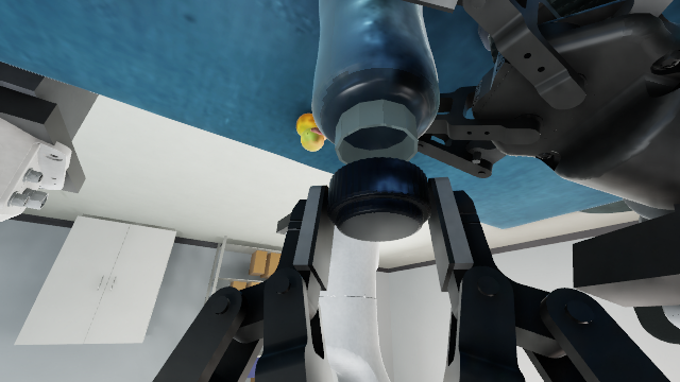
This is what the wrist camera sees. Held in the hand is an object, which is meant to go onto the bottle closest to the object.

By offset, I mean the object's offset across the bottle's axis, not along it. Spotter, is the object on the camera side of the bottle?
No

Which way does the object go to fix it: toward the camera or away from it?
Toward the camera, 6.4 mm.

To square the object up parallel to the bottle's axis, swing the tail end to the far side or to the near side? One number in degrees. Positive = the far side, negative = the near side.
4

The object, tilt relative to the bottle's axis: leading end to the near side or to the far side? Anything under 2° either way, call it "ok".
far side

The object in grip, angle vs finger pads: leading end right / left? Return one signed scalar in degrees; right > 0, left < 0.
0

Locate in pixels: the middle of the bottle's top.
[375, 151]

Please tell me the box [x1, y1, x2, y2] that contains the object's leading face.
[329, 156, 426, 206]

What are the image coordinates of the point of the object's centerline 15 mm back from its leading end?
[378, 217]

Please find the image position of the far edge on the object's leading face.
[377, 206]

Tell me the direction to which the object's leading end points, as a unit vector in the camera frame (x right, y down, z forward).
[0.04, -0.87, 0.50]

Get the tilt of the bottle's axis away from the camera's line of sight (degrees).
55

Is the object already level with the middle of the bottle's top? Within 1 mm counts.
no

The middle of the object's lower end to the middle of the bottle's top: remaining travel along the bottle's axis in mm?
13.4 mm

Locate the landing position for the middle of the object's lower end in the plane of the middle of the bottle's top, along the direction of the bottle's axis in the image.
[376, 159]
